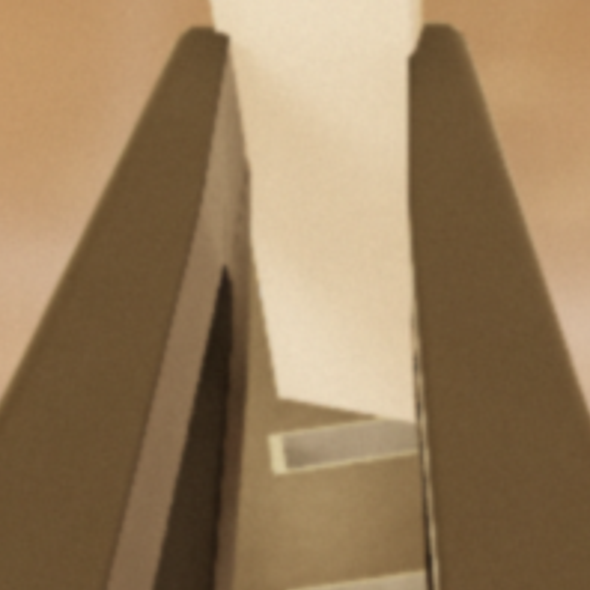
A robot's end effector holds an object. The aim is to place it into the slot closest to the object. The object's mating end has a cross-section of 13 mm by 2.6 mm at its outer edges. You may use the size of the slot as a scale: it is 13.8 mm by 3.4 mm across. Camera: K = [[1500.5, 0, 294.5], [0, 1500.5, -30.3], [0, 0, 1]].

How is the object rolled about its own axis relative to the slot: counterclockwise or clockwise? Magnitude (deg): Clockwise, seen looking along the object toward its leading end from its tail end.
clockwise, 21°
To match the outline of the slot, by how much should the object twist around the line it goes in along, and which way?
Anticlockwise, 21°.
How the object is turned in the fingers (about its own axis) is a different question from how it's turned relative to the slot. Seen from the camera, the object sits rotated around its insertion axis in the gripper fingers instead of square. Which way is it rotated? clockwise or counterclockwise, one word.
clockwise
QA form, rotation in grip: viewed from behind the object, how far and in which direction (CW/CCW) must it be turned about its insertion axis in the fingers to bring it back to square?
11° CCW
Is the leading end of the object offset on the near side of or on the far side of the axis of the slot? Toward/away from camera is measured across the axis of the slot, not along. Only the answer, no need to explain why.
far side
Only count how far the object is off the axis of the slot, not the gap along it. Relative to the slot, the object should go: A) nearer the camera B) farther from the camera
A
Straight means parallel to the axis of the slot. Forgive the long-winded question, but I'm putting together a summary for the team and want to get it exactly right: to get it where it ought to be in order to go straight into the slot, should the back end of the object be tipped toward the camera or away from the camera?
Away
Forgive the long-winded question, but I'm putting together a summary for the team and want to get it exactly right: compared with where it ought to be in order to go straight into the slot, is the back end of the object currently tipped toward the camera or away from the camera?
Toward
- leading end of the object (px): [351, 398]
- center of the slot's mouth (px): [360, 441]
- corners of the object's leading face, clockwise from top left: [284, 371], [426, 398], [421, 426], [277, 398]
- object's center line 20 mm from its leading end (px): [337, 277]
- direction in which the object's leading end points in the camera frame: [0.08, 0.68, 0.73]
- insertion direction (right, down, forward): [0.09, 0.75, 0.66]
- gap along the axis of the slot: 2 mm
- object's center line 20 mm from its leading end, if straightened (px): [335, 257]
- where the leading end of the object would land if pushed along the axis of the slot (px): [353, 414]
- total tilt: 6°
